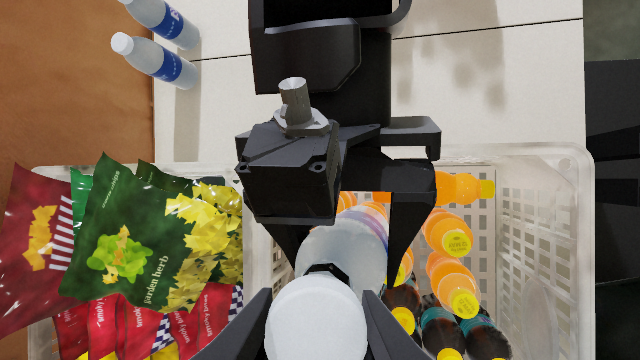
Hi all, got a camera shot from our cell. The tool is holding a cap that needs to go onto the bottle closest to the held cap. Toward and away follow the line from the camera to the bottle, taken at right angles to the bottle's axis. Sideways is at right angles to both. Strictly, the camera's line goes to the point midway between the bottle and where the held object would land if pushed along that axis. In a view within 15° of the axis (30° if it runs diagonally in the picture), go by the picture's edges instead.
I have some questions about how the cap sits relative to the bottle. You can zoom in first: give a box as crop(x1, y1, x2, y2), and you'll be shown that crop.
crop(220, 180, 400, 360)
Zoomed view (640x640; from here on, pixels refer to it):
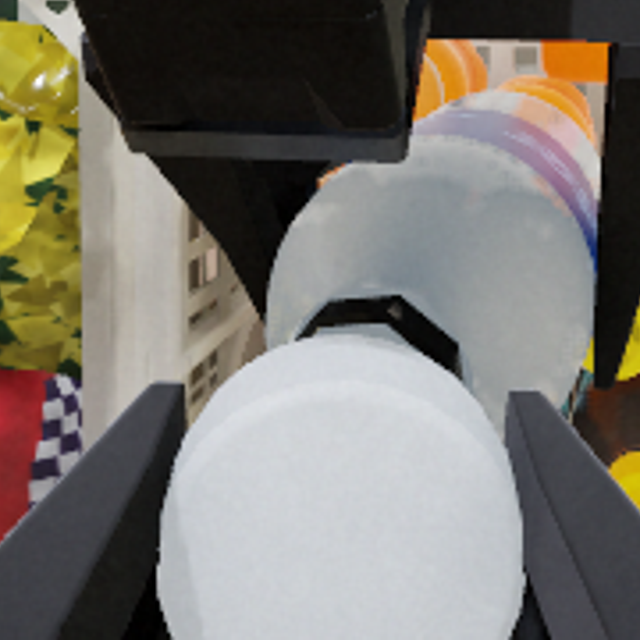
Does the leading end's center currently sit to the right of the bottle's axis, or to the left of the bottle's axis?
right
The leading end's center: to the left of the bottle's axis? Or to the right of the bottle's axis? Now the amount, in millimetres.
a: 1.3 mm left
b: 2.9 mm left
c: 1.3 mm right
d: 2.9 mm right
d
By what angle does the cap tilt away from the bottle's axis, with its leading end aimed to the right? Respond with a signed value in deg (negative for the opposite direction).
-12
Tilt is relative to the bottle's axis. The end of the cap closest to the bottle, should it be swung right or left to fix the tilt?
It should be swung right.
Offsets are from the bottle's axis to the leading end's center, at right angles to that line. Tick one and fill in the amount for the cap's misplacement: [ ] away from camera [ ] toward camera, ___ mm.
Toward camera, 9.1 mm
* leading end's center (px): (343, 498)
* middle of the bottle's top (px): (363, 407)
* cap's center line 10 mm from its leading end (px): (340, 557)
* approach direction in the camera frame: [0.22, 0.00, 0.98]
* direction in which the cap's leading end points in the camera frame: [0.01, -0.04, 1.00]
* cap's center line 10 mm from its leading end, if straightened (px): (314, 550)
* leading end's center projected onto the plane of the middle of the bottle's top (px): (419, 359)
